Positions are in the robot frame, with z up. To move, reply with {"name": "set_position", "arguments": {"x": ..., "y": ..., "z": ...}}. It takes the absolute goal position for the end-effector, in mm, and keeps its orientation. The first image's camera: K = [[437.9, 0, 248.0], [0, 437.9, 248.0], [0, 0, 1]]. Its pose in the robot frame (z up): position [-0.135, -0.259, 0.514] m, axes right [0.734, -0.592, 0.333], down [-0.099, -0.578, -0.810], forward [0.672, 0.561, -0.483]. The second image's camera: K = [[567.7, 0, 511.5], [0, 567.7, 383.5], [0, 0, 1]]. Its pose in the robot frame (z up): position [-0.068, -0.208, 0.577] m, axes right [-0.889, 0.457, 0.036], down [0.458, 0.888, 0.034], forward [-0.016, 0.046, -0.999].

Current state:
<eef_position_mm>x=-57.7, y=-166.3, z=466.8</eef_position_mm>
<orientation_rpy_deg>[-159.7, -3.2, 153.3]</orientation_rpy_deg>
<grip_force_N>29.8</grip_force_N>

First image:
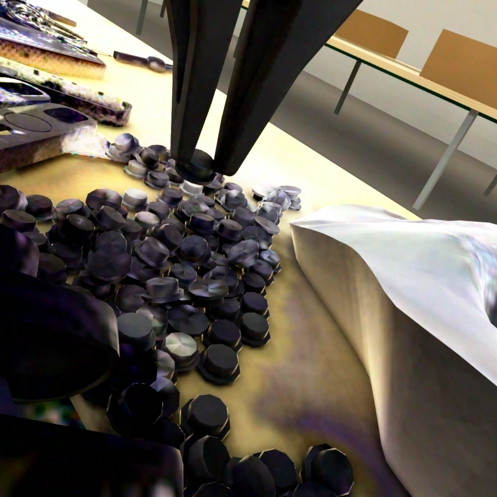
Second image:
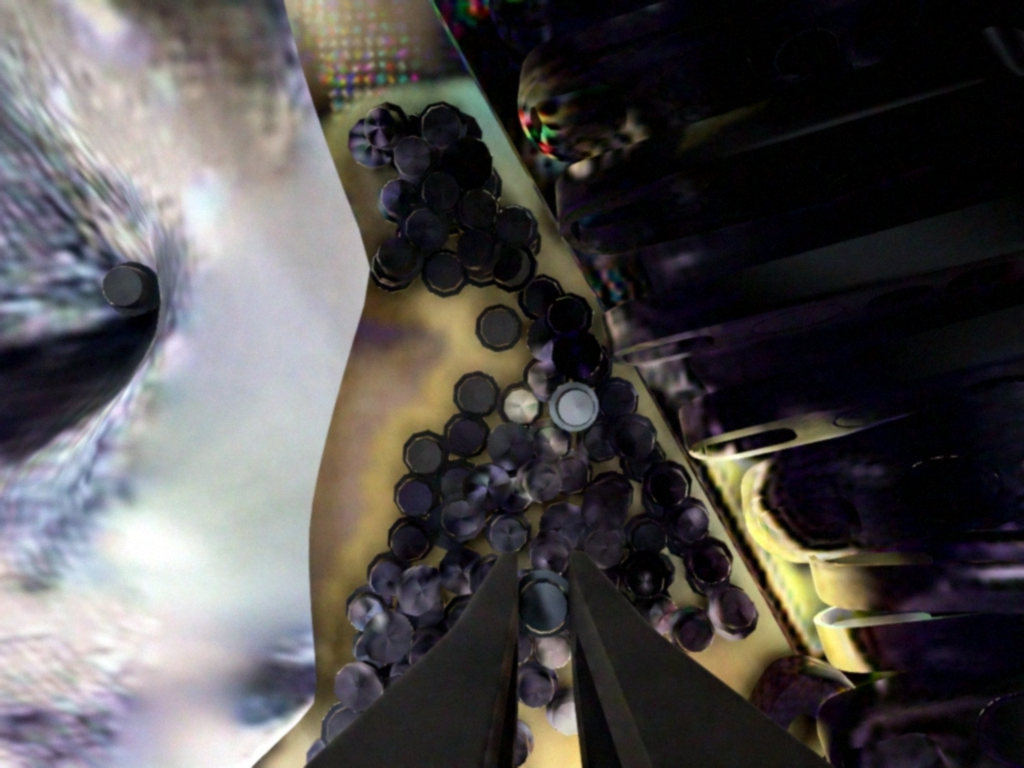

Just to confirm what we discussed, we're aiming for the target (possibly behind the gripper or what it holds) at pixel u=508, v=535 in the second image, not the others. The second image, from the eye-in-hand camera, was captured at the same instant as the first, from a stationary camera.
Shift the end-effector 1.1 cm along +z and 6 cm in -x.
{"name": "set_position", "arguments": {"x": -117.7, "y": -166.3, "z": 477.8}}
